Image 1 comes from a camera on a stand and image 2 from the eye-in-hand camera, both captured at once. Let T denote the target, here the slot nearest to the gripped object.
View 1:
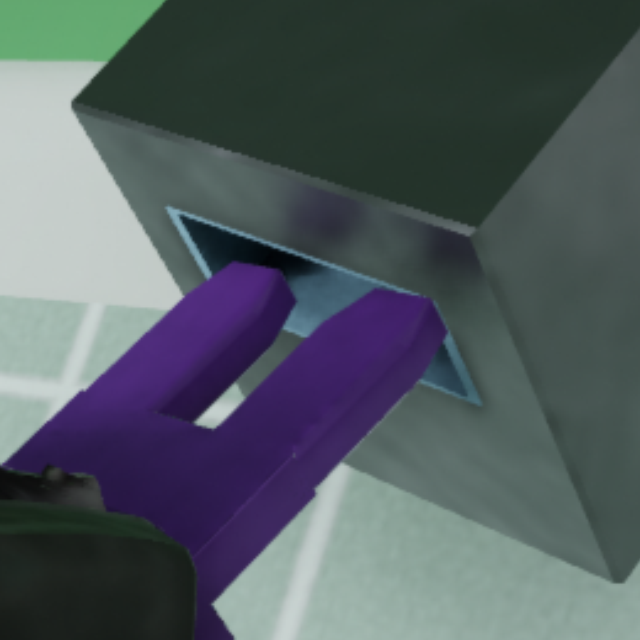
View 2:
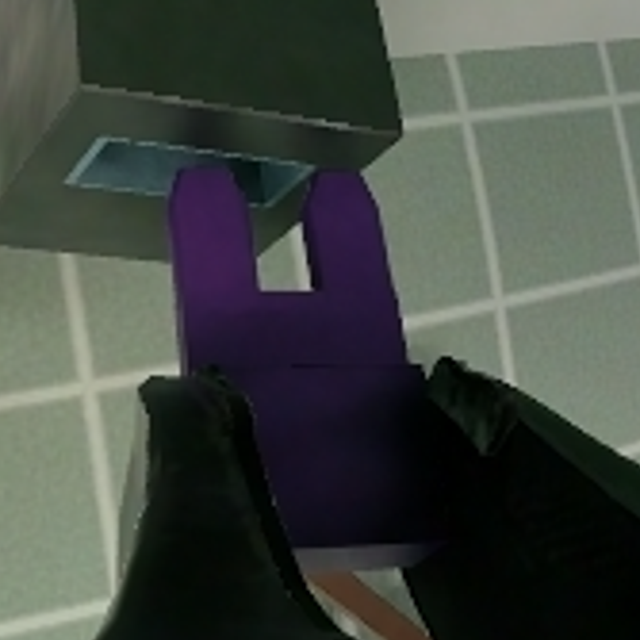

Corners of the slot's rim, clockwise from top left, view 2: (108, 139), (307, 166), (263, 205), (73, 182)
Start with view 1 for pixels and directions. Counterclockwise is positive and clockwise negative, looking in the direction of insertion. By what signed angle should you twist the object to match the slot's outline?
-12°
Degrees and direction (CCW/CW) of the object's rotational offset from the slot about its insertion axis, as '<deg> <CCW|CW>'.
12 CCW
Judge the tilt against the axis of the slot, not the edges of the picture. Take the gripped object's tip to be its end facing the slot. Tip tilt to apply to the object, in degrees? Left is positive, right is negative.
+5°
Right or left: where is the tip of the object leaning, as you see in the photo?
right
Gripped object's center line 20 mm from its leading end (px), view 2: (291, 326)
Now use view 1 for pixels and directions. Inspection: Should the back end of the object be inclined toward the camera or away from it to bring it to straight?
The back end should be inclined 3° away from the camera.
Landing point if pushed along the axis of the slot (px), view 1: (357, 270)
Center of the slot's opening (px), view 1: (318, 302)
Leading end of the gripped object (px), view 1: (339, 291)
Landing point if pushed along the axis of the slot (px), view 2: (266, 157)
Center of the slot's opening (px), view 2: (191, 174)
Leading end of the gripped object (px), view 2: (268, 174)
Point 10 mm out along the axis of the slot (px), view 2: (198, 249)
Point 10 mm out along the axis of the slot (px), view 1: (243, 393)
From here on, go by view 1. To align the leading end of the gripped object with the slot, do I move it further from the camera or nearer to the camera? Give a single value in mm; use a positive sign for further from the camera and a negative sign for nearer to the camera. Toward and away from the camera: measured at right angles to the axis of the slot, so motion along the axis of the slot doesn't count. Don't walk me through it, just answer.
9.7
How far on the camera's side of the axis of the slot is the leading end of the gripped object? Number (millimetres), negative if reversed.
9.7
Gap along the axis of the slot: 2.2 mm
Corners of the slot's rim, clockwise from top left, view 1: (176, 212), (424, 300), (469, 398), (229, 304)
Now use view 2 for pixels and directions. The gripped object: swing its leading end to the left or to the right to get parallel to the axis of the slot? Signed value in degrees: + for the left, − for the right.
-1
